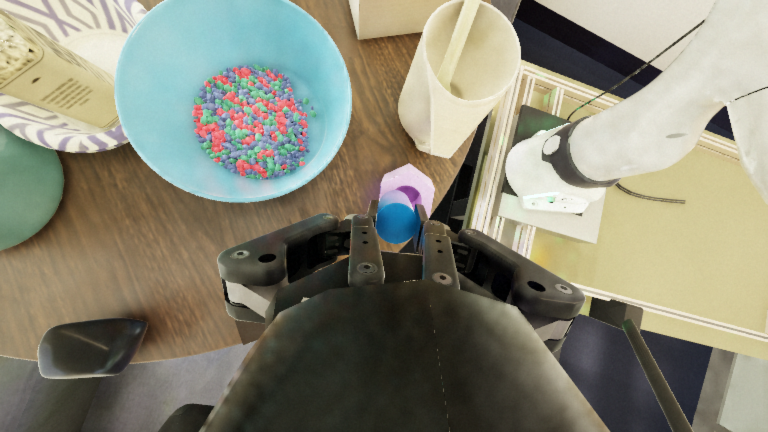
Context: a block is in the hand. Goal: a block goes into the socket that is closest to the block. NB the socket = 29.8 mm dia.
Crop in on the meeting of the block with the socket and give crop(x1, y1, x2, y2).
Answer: crop(350, 150, 450, 250)
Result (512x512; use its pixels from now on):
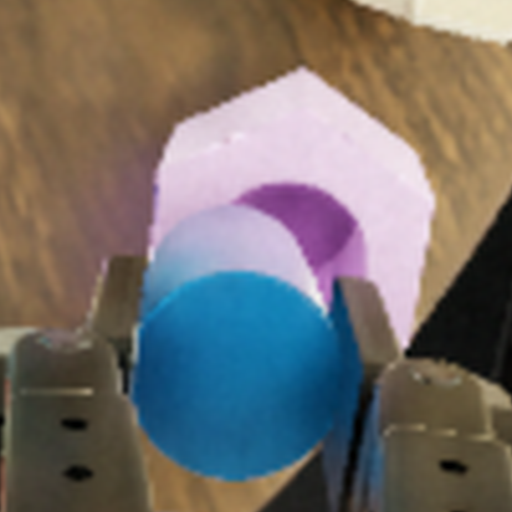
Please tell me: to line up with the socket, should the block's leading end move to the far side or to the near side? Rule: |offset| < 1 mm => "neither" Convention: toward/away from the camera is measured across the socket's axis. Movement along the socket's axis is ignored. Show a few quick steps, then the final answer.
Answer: Leading end at (227, 283), socket at (285, 261)
Gap along the axis ≈ 3.1 mm
Pushed straight in, it lands at (228, 278)
Its miss has a component of 22.5 px to the far side
Scale that way ≈ 5.16 px/mm
Offset = 22.5 / 5.16 = 4.4 mm
=> Near side
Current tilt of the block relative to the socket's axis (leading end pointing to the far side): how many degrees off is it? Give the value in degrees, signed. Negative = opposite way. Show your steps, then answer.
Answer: If it were straight, the block would be seen about 20° from end-on
It's seen about 12° from end-on
Its rear end leans 20 - 12 = 8° to the near side, so its leading end points to the far side
=> 8
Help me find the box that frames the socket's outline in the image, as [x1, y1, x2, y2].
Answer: [203, 181, 367, 336]
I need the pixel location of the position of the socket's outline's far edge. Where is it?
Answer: (276, 336)
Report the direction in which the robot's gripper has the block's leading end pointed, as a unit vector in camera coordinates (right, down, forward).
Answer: [0.03, -0.26, 0.97]
